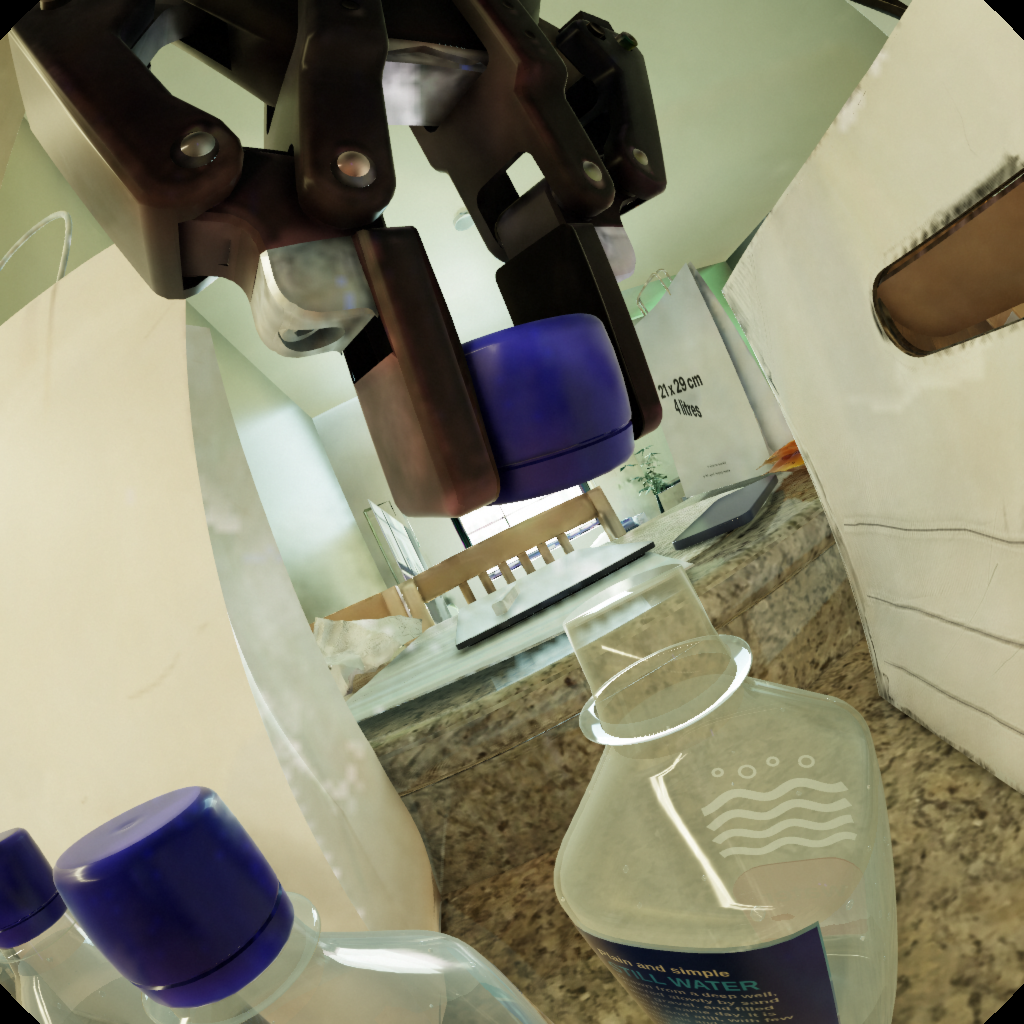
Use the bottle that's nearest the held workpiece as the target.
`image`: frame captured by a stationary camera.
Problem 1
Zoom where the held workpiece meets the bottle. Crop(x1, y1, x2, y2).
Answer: crop(370, 220, 870, 720)
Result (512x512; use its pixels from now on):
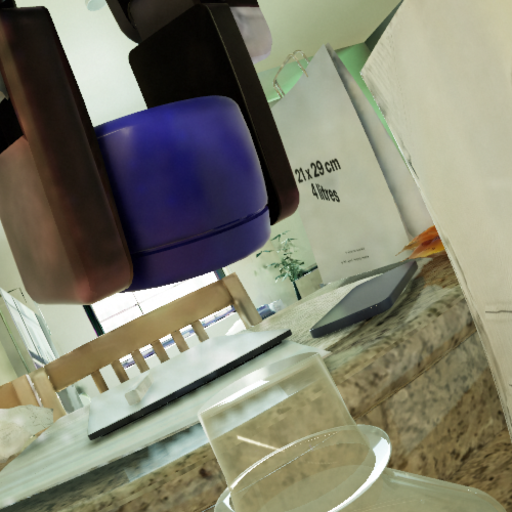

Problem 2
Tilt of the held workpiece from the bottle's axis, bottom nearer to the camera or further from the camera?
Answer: Further

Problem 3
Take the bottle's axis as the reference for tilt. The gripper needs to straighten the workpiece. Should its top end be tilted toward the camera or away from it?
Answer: away

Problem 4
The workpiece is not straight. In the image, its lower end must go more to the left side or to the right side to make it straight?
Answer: right

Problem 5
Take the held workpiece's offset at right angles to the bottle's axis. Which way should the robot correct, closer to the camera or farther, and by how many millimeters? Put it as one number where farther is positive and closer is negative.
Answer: +6.4 mm

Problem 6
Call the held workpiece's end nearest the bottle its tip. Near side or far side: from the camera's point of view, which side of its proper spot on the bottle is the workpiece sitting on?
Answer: Near side

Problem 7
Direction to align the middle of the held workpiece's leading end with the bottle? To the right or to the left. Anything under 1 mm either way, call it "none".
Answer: Right

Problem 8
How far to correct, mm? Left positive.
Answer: -2.1 mm

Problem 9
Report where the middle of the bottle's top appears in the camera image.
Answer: (257, 383)

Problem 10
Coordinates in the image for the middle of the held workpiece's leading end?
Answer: (181, 259)

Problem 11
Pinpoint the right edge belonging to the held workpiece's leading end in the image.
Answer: (270, 233)

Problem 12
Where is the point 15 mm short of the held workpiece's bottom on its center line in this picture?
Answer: (152, 164)

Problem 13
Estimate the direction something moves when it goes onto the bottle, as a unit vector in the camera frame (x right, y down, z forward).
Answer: [0.45, 0.89, -0.05]

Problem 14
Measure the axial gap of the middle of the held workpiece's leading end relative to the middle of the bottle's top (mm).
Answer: 23.5

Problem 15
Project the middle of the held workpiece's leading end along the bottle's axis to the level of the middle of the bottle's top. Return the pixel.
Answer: (249, 397)

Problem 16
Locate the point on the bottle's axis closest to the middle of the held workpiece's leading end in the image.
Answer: (194, 256)
